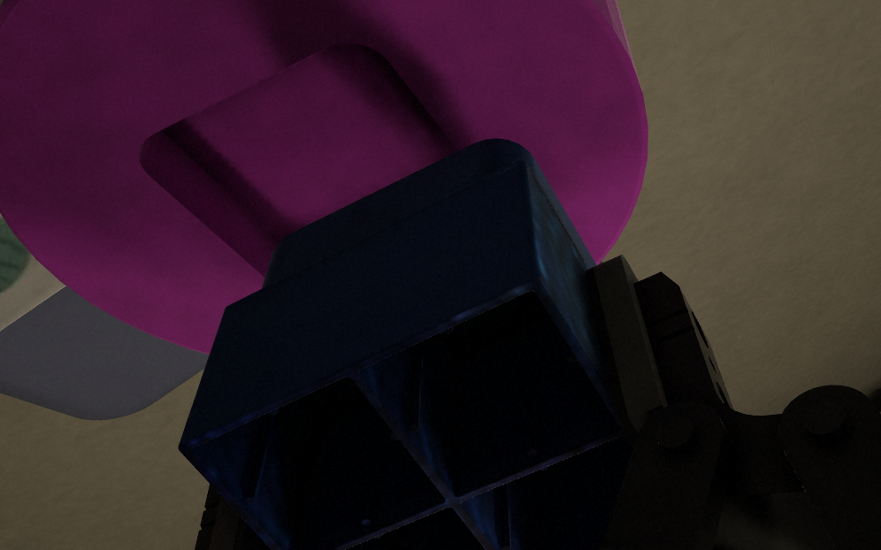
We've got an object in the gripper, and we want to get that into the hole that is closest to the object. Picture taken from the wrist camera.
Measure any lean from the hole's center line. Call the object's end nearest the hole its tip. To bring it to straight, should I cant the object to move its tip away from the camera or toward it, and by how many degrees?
Tip toward the camera, 15°
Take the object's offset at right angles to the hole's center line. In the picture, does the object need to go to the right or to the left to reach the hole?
It needs to go to the left.
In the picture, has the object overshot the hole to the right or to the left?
It has overshot to the right.
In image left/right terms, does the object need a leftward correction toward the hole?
Yes
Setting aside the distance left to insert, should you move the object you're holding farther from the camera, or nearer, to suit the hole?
Nearer
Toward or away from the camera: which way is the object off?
Away from the camera
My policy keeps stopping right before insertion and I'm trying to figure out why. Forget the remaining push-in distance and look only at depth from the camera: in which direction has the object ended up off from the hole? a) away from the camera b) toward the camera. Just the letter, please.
a
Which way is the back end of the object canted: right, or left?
It's canted left.
